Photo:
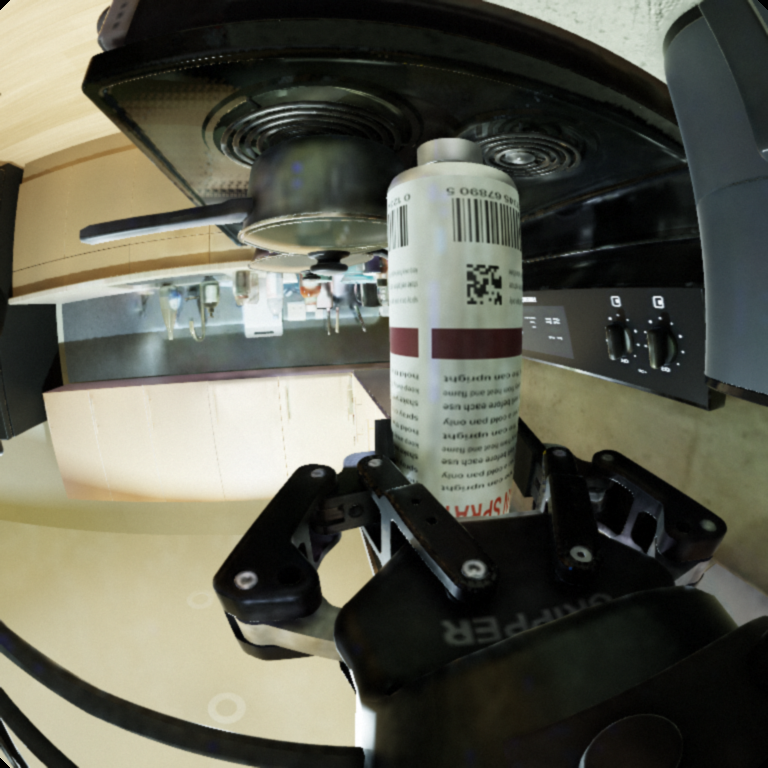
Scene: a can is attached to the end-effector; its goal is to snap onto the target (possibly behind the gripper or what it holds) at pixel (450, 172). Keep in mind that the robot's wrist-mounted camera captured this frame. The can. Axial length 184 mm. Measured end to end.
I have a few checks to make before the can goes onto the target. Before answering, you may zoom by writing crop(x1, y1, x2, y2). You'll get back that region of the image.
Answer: crop(280, 110, 590, 420)
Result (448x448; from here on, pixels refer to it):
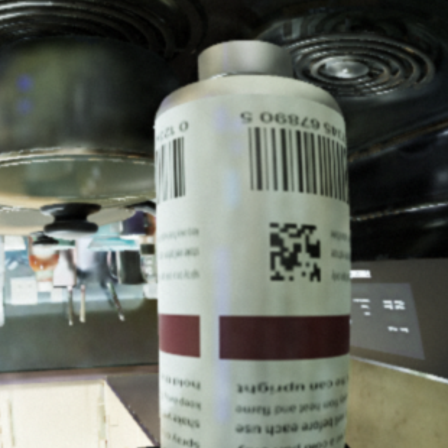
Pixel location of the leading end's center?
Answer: (248, 106)
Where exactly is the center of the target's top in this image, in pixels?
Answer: (246, 90)
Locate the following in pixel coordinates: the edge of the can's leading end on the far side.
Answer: (249, 131)
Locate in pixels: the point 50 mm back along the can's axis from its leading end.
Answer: (254, 280)
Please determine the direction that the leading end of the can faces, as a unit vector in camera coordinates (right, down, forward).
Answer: [-0.02, -0.98, -0.19]
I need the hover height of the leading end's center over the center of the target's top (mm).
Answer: 3.6 mm
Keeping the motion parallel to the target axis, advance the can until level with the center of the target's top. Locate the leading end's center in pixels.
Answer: (247, 95)
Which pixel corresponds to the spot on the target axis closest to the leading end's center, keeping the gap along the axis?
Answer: (247, 101)
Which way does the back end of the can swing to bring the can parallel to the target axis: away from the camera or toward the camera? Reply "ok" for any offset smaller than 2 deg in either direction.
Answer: ok
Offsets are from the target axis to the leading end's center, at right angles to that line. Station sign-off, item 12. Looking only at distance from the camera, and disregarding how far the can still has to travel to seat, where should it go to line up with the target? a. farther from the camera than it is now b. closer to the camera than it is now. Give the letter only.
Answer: b
